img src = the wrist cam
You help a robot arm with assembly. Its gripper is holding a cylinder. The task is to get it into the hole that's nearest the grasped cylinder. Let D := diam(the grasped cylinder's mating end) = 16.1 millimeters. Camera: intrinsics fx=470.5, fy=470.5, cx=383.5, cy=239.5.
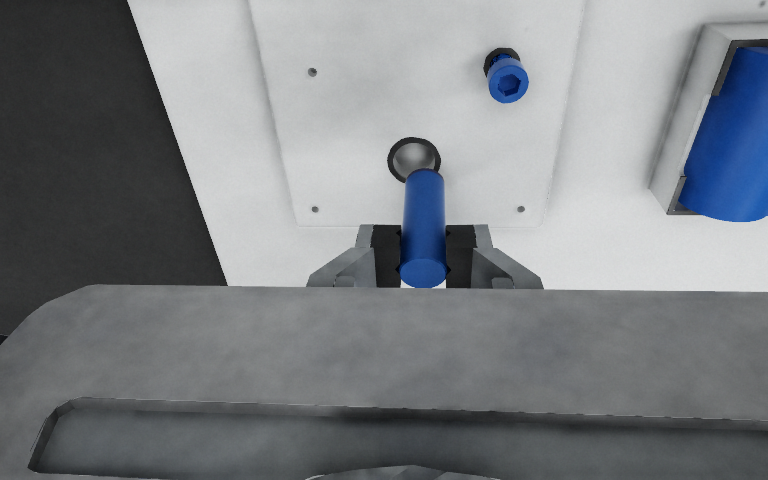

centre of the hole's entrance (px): (414, 162)
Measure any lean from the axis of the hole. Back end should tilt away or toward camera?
toward
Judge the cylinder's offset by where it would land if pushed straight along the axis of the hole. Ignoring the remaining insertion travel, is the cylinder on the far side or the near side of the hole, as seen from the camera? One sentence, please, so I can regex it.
It is on the far side.
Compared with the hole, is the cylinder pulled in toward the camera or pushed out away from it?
Pushed out
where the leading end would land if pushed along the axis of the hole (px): (425, 177)
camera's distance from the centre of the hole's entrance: 19.6 cm
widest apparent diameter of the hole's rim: 42 px
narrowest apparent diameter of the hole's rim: 37 px
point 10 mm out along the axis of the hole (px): (413, 174)
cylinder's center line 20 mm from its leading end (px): (424, 215)
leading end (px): (424, 183)
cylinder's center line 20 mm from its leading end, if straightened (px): (424, 211)
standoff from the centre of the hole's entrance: 5 mm
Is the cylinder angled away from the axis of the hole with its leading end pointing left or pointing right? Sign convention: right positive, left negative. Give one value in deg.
0
